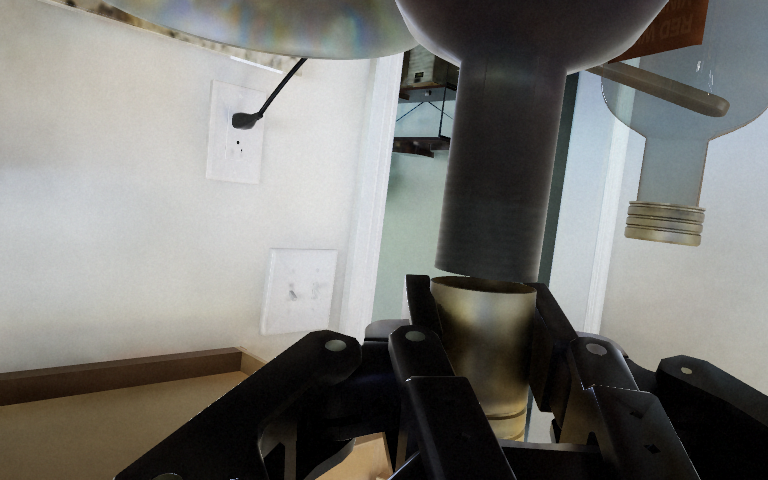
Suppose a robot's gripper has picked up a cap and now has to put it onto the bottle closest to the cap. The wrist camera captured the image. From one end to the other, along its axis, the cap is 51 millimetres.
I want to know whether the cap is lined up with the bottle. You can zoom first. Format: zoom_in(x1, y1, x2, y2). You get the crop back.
zoom_in(400, 190, 610, 400)
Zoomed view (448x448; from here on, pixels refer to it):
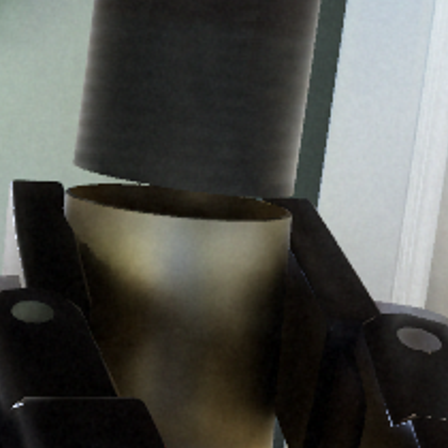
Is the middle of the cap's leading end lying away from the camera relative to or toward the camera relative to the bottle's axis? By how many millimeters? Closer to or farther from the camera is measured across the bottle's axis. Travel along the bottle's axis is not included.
Hard to tell from this view: somewhere between 2.0 mm toward and 10.0 mm away. I'd look again from closer, or from another side.
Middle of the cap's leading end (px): (176, 199)
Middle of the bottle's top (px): (181, 177)
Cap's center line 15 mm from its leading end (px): (166, 309)
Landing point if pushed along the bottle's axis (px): (180, 175)
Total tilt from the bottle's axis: 2.3°
